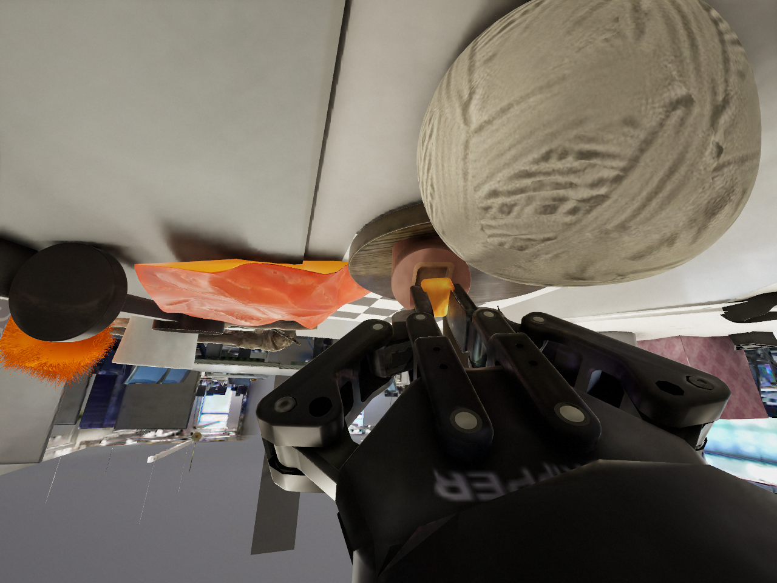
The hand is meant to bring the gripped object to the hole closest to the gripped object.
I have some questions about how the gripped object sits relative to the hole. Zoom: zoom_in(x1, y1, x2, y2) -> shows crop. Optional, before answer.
zoom_in(370, 220, 470, 320)
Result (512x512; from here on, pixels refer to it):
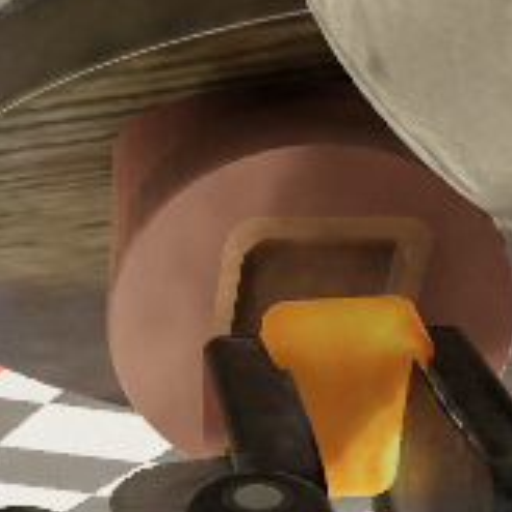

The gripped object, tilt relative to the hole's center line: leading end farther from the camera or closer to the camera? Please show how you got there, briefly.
Leading end at (323, 366)
10 mm back along its center line: (338, 423)
If it were straight, that would be at (331, 417)
The difference has a component of 6.9 px farther from the camera
At about 7.72 px/mm, that's 6.9 / 7.72 = 0.9 mm
Its back end leans asin(0.9 / 10) = 5° that way, so its leading end points closer to the camera
So: Closer

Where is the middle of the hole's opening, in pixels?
(311, 327)

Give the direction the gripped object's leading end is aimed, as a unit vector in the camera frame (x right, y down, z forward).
[-0.04, -0.60, 0.80]

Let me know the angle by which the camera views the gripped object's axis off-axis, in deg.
38°

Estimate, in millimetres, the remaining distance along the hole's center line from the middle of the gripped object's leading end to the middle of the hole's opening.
9.2 mm

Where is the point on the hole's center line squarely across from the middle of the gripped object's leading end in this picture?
(318, 370)

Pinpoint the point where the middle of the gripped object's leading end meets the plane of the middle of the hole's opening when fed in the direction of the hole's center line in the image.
(316, 324)
